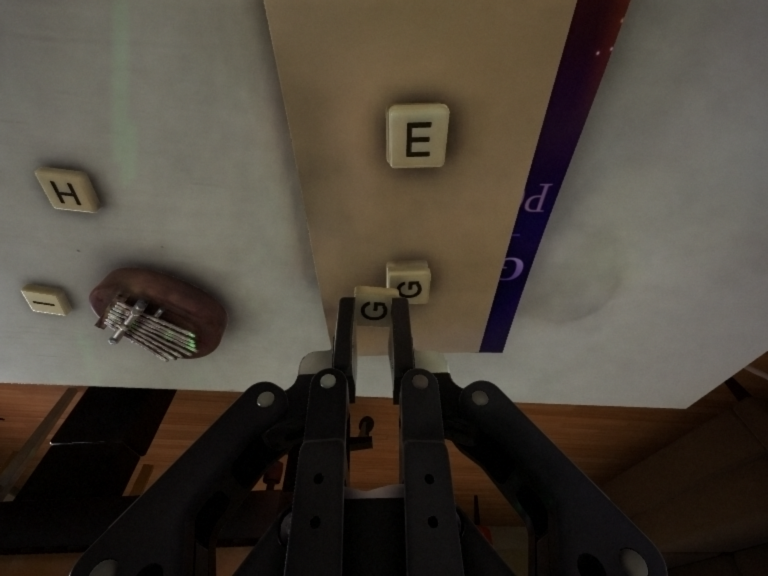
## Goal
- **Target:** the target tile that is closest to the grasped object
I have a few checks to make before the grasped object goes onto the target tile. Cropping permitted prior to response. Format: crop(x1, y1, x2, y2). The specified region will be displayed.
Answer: crop(300, 210, 500, 410)
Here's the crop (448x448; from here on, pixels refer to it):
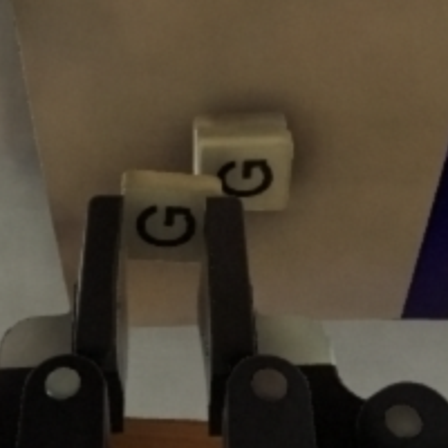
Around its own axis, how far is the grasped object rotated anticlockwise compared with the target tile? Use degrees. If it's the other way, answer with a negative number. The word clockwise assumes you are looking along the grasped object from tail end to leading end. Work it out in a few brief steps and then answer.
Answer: Across its leading end, its midline runs from [120, 207] to [216, 214]
Matched to the target tile, that would run from [120, 212] to [216, 209]
So it's rolled about 7° clockwise
Final answer: -7
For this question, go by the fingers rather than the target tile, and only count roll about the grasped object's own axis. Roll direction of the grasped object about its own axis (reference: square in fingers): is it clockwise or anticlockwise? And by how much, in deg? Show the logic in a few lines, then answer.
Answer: Across its leading end, its midline runs from [120, 207] to [216, 214]
Square in the fingers, that would run from [120, 211] to [216, 210]
So it's rolled about 6° clockwise
Final answer: 6° clockwise
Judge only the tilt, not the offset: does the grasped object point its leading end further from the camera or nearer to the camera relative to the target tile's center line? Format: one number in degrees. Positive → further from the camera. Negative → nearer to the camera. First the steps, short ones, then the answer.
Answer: If it were straight, the grasped object would be seen about 45° from end-on
It's seen about 39° from end-on
Its tail end leans 45 - 39 = 6° nearer to the camera, so its leading end points further from the camera
Final answer: 6
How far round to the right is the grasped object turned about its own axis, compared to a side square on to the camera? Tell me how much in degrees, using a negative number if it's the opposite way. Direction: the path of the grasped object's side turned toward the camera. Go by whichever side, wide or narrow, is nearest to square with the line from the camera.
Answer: 6
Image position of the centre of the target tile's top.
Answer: [245, 180]
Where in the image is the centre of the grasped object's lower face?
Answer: [168, 210]
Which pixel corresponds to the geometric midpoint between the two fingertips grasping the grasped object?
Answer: [167, 228]
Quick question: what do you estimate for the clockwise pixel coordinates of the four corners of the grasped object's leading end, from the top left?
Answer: [123, 168], [222, 175], [210, 250], [117, 243]
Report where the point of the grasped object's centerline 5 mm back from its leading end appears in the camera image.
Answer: [168, 226]
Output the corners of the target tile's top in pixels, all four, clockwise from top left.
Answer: [198, 145], [295, 143], [287, 212], [198, 214]
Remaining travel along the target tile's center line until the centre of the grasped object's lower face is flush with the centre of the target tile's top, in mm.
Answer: 8.5 mm
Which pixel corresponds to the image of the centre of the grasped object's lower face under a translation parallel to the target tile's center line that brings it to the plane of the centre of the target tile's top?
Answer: [168, 181]
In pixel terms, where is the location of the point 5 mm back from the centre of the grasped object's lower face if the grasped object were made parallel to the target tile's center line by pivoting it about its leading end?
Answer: [168, 229]
